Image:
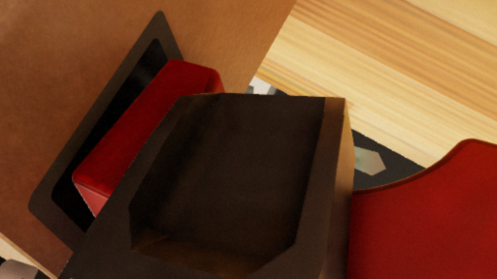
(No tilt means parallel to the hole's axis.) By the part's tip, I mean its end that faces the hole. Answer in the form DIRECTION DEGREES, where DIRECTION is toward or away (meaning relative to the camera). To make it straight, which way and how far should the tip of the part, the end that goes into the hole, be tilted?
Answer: toward 6
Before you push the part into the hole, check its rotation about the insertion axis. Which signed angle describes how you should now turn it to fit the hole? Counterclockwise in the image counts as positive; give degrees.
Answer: +9°
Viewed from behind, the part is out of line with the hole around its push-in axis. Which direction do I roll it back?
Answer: Counterclockwise
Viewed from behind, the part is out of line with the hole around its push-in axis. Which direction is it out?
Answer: Clockwise
